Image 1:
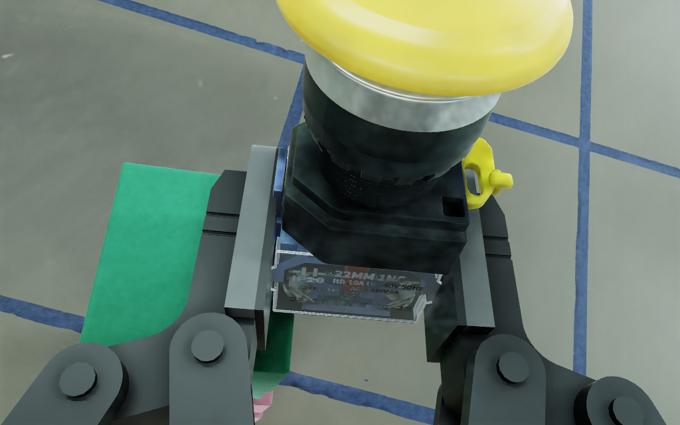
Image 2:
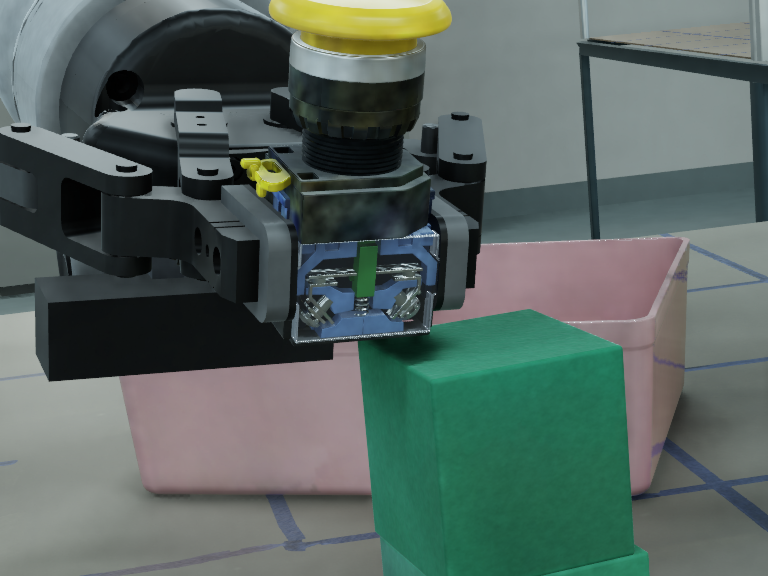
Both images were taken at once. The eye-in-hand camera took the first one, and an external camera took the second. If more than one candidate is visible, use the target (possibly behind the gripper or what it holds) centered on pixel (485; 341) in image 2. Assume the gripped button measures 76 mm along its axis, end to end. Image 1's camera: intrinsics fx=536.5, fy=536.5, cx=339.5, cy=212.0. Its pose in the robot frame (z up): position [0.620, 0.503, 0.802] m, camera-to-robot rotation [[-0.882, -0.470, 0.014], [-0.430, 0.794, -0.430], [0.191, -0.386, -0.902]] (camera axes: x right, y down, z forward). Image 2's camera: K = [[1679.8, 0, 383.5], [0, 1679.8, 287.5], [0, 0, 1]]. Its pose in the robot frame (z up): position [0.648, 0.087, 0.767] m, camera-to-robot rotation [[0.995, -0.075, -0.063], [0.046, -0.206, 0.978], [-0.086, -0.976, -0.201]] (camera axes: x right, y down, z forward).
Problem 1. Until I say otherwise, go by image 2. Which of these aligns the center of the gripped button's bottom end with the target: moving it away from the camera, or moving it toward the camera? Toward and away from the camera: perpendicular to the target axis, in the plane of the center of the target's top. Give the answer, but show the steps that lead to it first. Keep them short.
Image 2: bottom at [344, 318], target at [485, 341]
Image 1: bottom at [346, 267], target at [202, 261]
Let g be the gap along the axis, d the offset away from image 2's camera, and s the offset to the right in image 2
s ≈ -31.8 mm
In image 2 it looks 7.6 mm out along the axis: 0.97 g + 0.24 d + 0.01 s = 7.6
In image 1 it looks -6.2 mm out along the axis: 0.31 g - 0.77 d + 0.56 s = -6.2
Solving: g = 10.8 mm, d = -10.7 mm
Answer: away
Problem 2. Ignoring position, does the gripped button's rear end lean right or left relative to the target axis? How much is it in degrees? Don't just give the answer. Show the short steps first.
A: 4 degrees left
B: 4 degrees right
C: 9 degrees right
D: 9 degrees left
Bottom at [344, 318]
50 mm back along its center line: [357, 105]
If it were straight, that would be at [324, 98]
The difference has a component of 33.9 px right
At about 4.57 px/mm, that's 33.9 / 4.57 = 7.4 mm
Its rear end leans asin(7.4 / 50) = 9° that way, so its bottom points left
Answer: C
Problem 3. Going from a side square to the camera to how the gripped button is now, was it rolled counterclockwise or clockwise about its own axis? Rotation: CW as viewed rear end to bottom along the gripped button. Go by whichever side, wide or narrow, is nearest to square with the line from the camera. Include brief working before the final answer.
Across its bottom, its midline runs from [270, 324] to [416, 312]
Square to the camera, that would run from [267, 313] to [421, 322]
So it's rolled about 20° counterclockwise
Answer: counterclockwise
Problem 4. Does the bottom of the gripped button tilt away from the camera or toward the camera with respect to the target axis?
away
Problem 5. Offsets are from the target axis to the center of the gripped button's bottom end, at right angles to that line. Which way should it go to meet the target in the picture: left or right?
Right
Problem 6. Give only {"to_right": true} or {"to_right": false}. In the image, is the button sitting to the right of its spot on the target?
{"to_right": false}
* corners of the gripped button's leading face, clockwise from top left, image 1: [276, 214], [416, 227], [423, 325], [264, 313]
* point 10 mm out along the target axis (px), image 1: [200, 248]
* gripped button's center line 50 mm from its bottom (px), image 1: [387, 108]
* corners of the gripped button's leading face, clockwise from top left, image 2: [254, 301], [397, 290], [437, 335], [287, 348]
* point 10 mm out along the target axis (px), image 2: [481, 299]
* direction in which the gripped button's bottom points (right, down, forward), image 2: [-0.06, 0.92, 0.38]
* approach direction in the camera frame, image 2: [0.09, 0.98, 0.20]
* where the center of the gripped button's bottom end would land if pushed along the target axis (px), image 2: [349, 363]
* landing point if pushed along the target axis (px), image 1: [337, 279]
